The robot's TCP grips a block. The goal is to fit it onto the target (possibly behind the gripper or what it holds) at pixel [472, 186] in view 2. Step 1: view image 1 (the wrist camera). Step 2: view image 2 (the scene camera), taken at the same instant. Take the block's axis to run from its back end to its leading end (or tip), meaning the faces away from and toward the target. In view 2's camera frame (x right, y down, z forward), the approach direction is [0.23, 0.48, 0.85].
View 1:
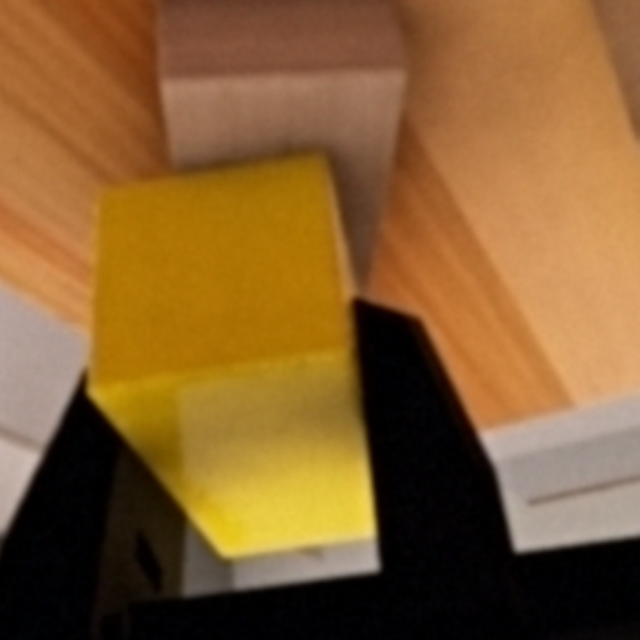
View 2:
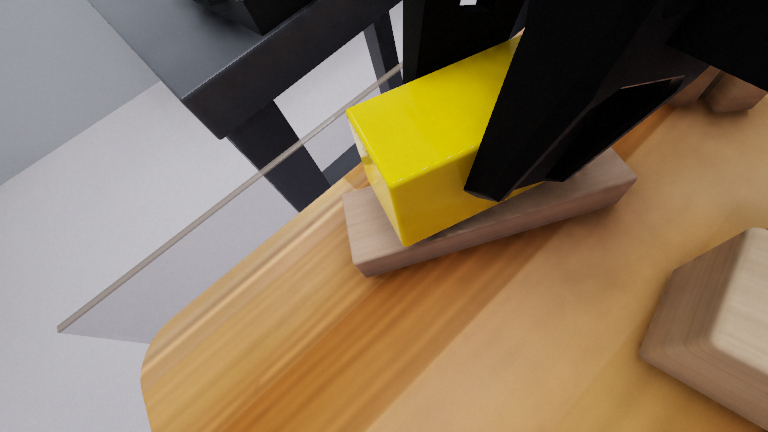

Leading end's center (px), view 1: (260, 298)
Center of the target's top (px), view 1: (282, 282)
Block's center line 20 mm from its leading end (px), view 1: (267, 413)
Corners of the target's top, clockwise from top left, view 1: (156, 82), (413, 72), (352, 392), (207, 403)
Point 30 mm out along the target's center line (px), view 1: (300, 462)
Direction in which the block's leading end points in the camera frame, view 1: [-0.10, -0.86, 0.51]
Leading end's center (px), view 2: (469, 172)
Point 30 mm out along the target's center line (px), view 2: (476, 116)
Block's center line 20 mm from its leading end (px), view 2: (476, 124)
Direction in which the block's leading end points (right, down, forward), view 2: [0.17, 0.52, 0.84]
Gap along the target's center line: 3 mm
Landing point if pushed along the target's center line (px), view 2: (469, 177)
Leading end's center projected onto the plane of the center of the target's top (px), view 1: (258, 282)

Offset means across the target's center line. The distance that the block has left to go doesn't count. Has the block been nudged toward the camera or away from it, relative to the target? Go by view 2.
Away from it

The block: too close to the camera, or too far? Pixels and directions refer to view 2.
Too far

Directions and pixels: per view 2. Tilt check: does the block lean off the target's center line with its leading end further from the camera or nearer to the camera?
Nearer

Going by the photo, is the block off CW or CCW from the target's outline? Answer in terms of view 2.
It's off 11.2° CCW.

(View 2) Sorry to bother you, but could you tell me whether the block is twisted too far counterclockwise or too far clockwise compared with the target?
Counterclockwise

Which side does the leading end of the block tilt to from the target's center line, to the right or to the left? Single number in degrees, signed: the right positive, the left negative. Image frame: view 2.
-3.2

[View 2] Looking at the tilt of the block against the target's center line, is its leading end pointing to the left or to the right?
Left

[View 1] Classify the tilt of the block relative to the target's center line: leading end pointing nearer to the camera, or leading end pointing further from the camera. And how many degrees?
4.0° further

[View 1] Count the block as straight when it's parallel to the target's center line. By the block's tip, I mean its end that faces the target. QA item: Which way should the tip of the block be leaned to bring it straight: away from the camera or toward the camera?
The tip should be leaned 4.0° toward the camera.
